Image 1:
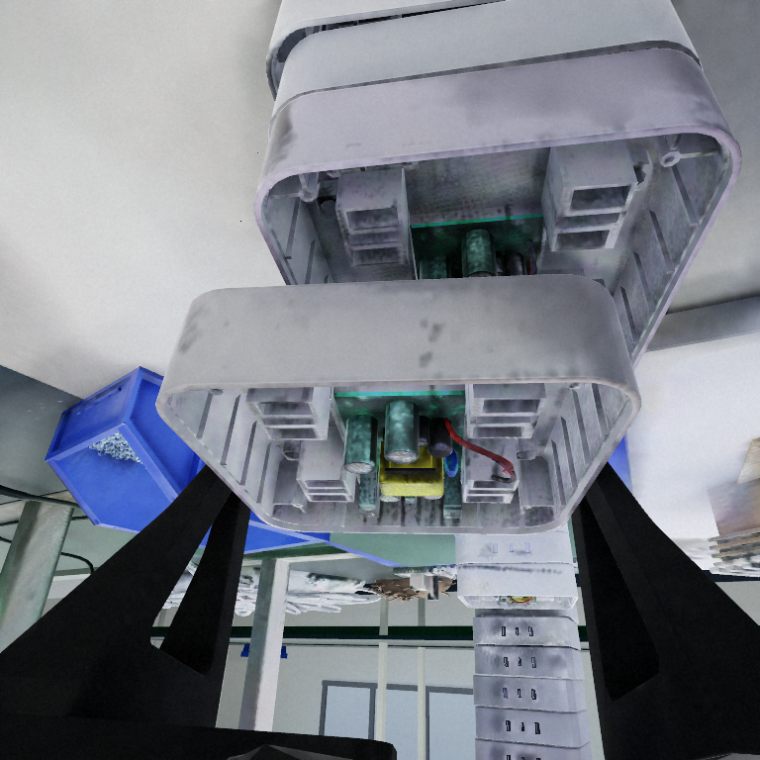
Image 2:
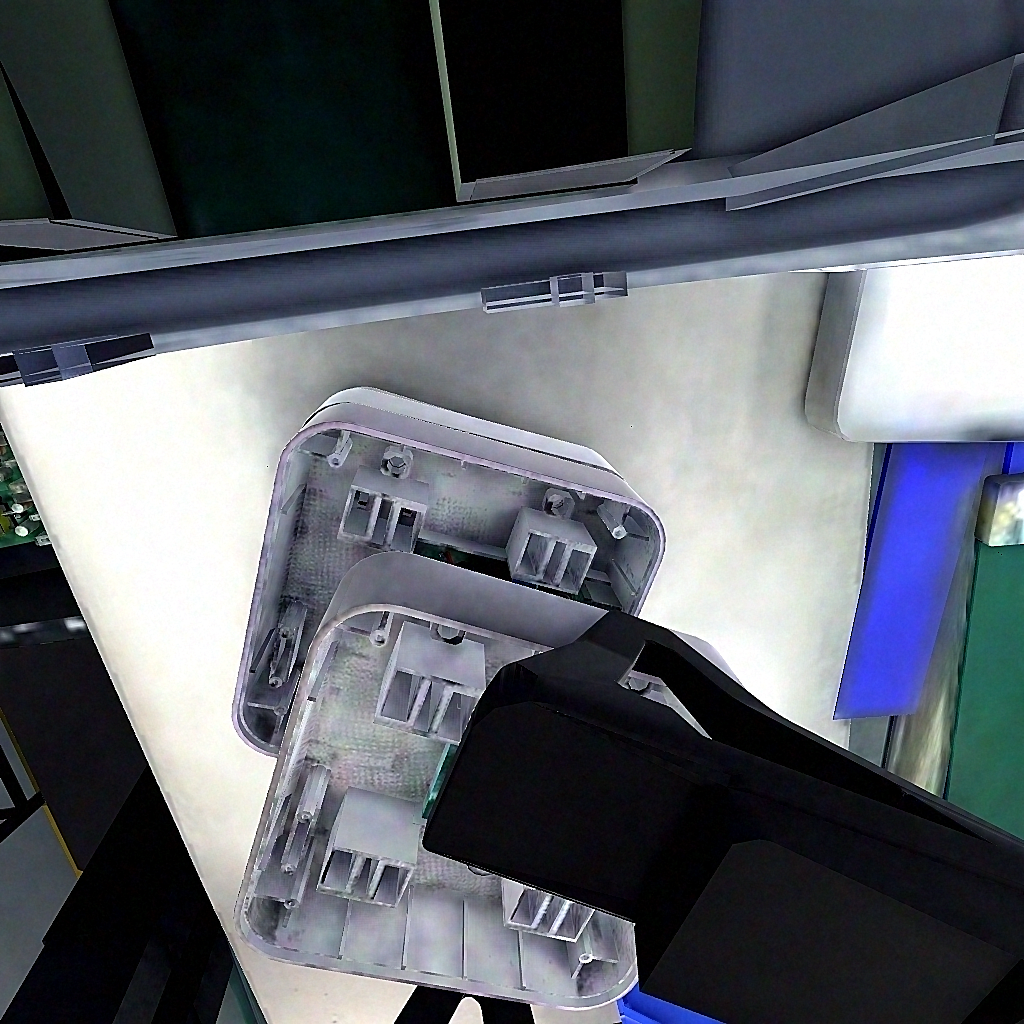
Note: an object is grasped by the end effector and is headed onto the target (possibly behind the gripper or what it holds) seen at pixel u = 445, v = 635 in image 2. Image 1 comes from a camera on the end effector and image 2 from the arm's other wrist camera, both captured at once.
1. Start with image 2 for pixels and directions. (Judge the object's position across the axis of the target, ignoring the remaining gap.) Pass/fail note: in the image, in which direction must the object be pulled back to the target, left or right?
Left
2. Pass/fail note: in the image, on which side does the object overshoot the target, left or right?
Right
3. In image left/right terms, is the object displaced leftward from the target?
No
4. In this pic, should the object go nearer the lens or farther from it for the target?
Nearer
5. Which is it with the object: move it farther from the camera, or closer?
Move it closer to the camera, 25.8 mm.
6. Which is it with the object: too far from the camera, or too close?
Too far from the camera, 25.8 mm.
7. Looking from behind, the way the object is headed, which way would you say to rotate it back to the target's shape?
Counterclockwise.
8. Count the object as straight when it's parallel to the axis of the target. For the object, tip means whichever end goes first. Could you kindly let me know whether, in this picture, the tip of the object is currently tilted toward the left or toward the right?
The tip is tilted toward the right.
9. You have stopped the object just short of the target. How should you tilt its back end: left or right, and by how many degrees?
Right, 2.6°
